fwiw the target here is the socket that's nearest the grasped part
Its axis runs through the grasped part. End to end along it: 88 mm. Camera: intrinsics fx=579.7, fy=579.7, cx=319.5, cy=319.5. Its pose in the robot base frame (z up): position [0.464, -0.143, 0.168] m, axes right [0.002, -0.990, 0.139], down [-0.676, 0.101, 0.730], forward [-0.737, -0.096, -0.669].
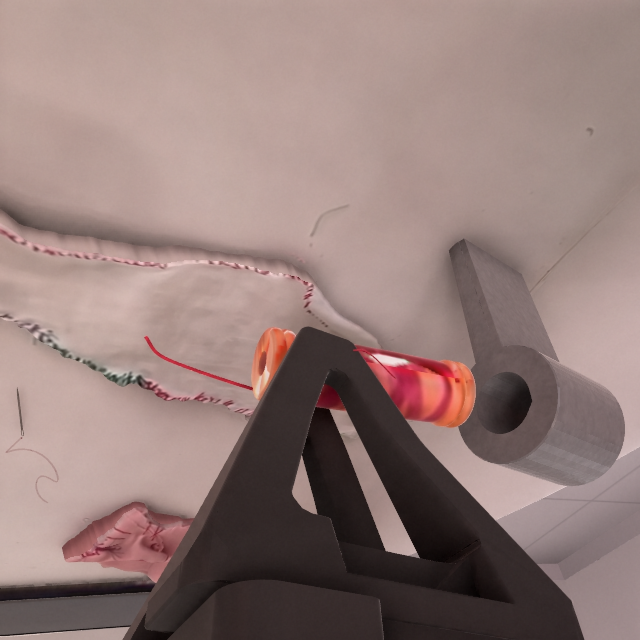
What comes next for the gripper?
Swing the grasped part's back end 10° toward the top of the picture and 10° to the near side, pivoting on its leading end. Move the grasped part 3 mm toward the top of the picture and 5 mm to the far side. Then guide it straight in.

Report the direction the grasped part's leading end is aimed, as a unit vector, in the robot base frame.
[-0.40, -0.92, 0.01]

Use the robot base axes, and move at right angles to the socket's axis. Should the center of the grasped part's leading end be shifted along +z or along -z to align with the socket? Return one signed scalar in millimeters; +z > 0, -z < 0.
-6

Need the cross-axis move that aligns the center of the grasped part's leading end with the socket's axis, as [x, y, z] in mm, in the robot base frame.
[-0.5, 0.4, -5.9]

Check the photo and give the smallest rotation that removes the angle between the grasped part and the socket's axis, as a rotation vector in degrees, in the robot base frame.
[1, 0, -14]
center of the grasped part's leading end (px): (456, 395)
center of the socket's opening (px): (503, 402)
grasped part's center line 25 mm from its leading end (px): (381, 382)
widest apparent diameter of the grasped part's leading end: 66 px
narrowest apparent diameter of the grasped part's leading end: 40 px
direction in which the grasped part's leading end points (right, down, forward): [0.91, 0.19, 0.37]
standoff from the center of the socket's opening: 26 mm
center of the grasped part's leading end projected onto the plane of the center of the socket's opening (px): (511, 417)
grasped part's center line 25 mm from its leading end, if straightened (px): (395, 370)
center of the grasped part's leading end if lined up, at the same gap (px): (449, 380)
